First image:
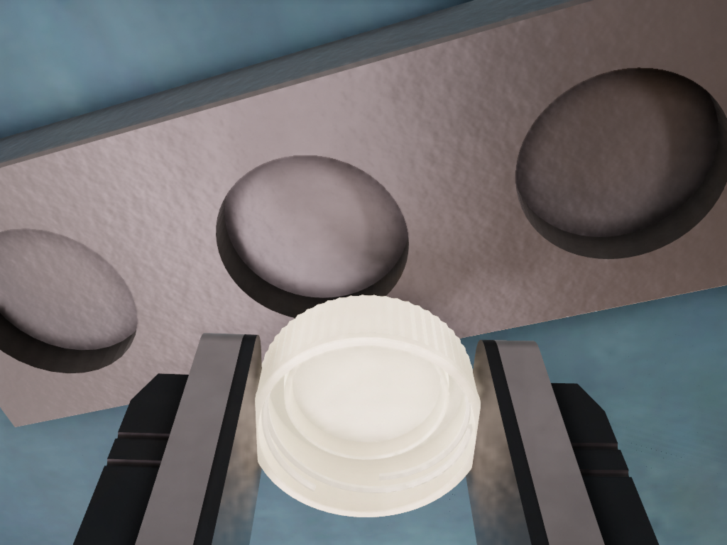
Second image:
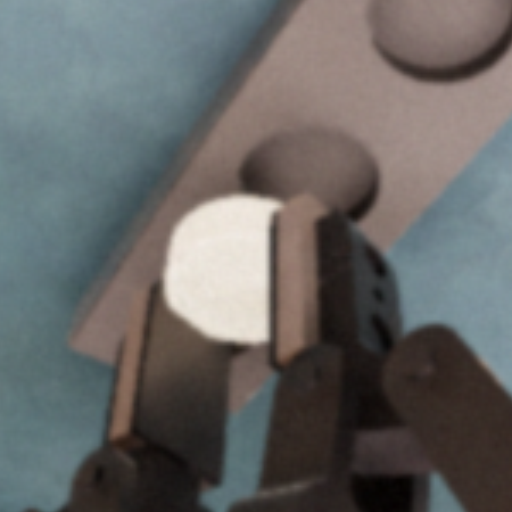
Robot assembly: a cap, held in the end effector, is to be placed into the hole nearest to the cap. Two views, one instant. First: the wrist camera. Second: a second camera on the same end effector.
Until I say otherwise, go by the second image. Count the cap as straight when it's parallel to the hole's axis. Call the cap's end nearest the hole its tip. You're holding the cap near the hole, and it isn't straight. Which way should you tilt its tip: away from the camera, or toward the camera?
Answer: away
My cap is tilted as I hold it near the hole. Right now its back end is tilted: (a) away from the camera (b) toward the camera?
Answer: a
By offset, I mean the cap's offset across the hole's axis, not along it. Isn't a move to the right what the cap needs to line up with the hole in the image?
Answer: Yes
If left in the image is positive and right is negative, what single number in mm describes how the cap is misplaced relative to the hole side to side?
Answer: +12.9 mm
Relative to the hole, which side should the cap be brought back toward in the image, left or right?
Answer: Right
